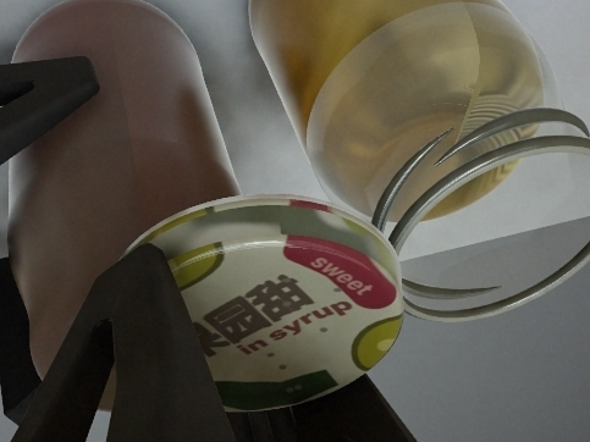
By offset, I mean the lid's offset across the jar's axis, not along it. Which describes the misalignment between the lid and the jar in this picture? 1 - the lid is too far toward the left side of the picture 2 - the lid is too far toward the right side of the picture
2
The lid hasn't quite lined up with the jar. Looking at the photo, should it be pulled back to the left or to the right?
It should be pulled back to the left.
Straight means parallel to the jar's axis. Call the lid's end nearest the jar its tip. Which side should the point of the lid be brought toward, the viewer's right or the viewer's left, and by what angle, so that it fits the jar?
The viewer's left, 7°
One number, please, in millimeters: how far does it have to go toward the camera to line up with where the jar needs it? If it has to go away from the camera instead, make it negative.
-22.4 mm
